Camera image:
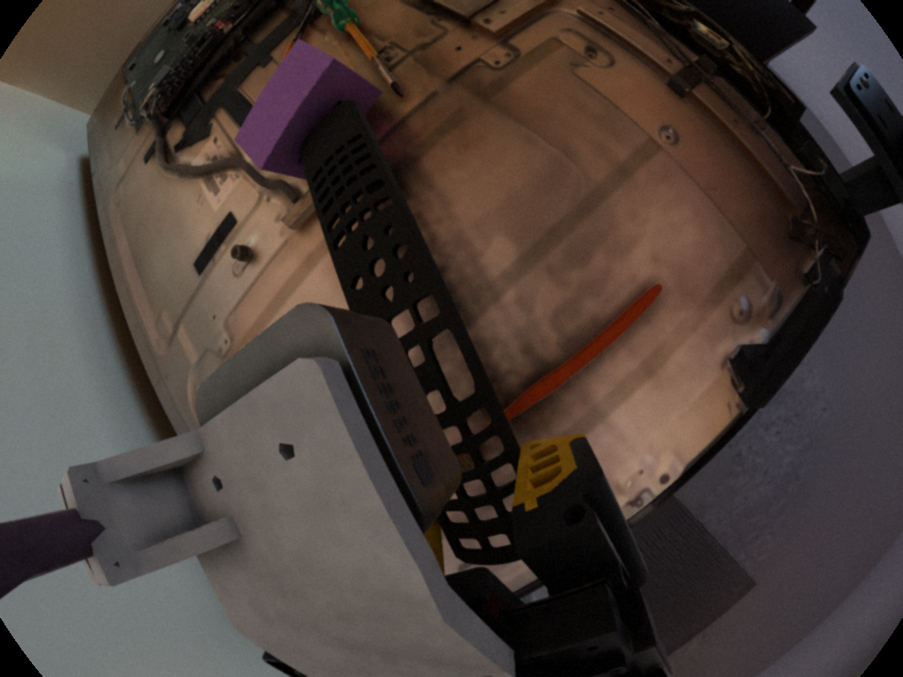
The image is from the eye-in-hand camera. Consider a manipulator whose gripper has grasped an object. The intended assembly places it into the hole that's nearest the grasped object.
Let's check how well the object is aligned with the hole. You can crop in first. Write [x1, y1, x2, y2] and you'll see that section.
[260, 50, 600, 390]
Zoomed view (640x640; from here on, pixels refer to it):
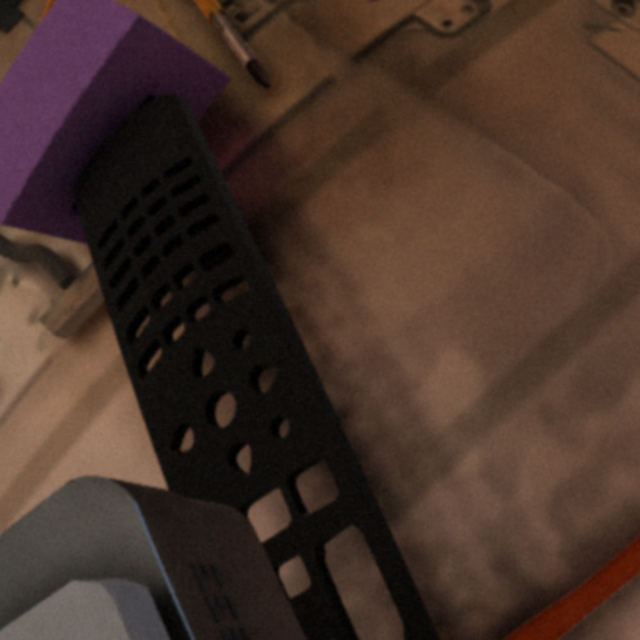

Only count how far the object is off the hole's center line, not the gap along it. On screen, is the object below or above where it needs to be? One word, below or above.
above

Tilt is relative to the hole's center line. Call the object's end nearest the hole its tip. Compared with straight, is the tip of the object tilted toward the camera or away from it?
The tip is tilted 8° away from the camera.

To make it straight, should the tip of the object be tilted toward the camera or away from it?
The tip should be tilted 8° toward the camera.

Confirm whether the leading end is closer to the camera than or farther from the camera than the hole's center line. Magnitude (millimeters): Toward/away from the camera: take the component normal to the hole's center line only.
Closer, 7.5 mm

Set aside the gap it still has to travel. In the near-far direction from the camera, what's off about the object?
It's too near the camera.

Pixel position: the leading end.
[121, 134]

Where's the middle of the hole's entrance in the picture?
[112, 156]

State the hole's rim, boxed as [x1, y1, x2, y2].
[67, 96, 162, 217]

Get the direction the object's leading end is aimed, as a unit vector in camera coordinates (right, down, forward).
[-0.40, -0.89, 0.19]

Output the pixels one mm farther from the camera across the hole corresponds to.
1.9

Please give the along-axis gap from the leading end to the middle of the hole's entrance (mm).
3.4 mm

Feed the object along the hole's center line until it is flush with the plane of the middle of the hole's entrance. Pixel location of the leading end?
[116, 130]

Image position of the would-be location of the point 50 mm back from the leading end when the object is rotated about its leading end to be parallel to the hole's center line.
[210, 206]
